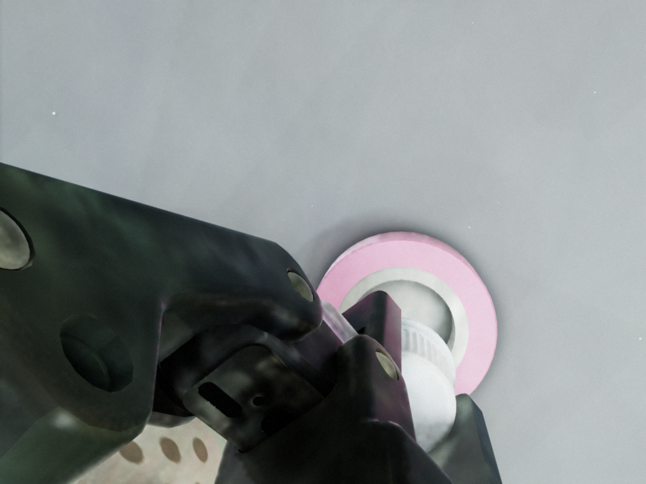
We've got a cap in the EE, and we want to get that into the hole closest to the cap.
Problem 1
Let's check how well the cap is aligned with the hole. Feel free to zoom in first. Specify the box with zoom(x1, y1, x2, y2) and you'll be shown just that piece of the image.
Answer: zoom(260, 250, 490, 480)
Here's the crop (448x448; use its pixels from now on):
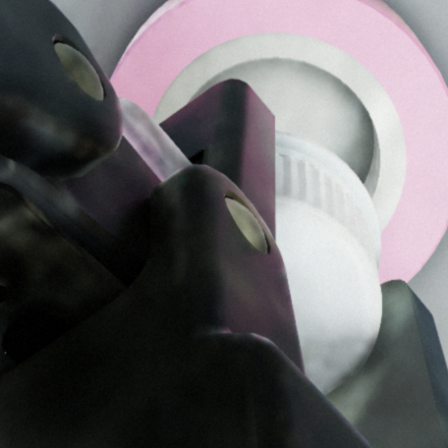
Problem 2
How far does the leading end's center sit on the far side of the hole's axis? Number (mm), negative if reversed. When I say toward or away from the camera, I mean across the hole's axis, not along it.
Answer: 0
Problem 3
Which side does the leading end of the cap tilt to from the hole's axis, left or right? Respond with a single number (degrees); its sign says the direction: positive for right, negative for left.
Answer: 1
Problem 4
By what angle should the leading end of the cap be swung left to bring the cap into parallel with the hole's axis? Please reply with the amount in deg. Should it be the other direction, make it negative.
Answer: 1
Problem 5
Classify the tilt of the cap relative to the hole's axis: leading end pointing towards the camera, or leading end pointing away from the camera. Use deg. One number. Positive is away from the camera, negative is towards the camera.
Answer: -7
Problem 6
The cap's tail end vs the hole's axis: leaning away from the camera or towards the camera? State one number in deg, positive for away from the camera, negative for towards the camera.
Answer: 7
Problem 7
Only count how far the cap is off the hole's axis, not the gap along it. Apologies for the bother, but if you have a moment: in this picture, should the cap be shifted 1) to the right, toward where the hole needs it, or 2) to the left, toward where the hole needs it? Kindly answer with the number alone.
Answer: 1
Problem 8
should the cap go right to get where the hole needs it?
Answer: yes
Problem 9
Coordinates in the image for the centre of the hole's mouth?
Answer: (274, 159)
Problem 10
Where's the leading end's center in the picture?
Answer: (259, 237)
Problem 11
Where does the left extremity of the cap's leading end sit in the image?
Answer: (141, 236)
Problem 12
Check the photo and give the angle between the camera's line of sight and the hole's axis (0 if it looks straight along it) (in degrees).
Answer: 16
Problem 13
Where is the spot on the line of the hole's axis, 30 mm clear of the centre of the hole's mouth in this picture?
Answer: (277, 230)
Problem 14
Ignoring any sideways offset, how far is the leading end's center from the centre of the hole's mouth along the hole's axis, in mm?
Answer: 32 mm
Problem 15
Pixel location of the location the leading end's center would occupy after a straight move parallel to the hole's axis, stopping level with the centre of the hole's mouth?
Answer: (259, 160)
